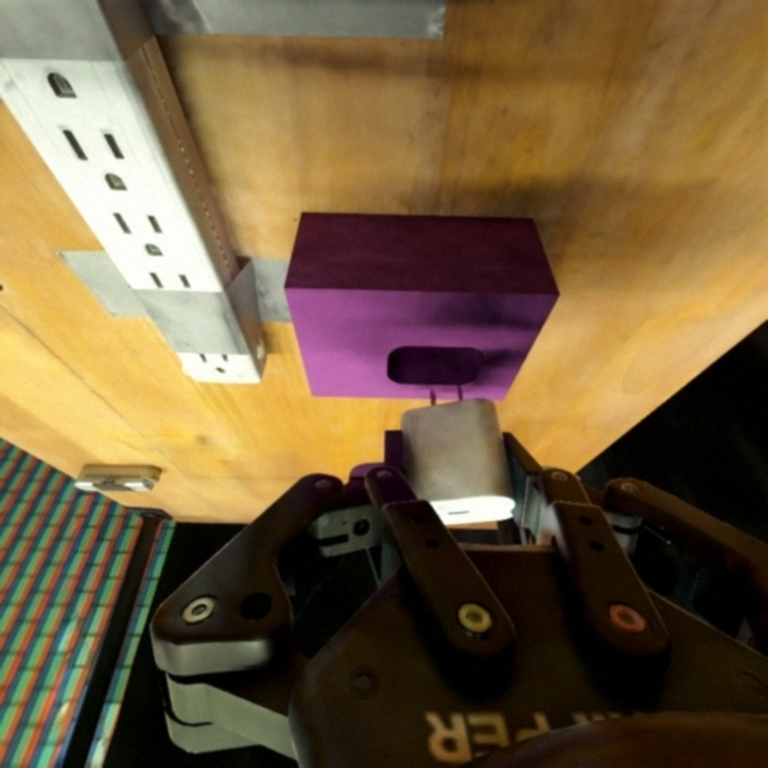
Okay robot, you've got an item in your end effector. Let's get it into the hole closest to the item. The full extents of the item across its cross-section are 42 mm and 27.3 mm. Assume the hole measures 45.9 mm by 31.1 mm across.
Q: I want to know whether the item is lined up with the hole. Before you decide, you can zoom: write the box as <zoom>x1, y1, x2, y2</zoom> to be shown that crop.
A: <zoom>310, 300, 570, 560</zoom>
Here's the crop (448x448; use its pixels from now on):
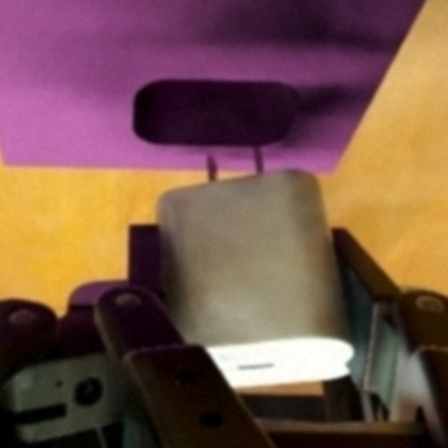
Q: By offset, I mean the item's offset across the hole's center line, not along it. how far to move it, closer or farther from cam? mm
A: closer, 2 mm
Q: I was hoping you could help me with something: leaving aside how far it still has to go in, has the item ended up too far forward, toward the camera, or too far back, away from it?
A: back
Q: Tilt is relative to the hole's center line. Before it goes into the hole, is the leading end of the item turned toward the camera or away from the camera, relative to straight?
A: away
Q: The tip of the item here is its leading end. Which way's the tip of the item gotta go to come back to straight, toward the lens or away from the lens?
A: Toward
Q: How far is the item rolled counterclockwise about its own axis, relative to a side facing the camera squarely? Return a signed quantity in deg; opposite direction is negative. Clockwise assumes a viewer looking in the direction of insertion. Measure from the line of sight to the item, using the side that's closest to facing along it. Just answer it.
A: +8
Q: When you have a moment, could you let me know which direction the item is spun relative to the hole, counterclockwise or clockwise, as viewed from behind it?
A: Counterclockwise
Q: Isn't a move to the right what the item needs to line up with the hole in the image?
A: No
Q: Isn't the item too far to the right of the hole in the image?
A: Yes
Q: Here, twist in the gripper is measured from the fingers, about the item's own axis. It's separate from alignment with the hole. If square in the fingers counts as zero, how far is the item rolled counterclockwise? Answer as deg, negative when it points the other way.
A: +20
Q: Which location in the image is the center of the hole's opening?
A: (214, 115)
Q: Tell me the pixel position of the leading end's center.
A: (234, 154)
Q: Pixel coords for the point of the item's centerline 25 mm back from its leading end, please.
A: (242, 235)
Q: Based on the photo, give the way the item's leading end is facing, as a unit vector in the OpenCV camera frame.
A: [0.02, -0.81, 0.59]
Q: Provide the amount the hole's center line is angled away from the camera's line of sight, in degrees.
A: 54
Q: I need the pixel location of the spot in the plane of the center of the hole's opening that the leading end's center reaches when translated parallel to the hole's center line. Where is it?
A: (231, 118)
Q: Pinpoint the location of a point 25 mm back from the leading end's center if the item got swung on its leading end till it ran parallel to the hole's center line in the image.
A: (242, 237)
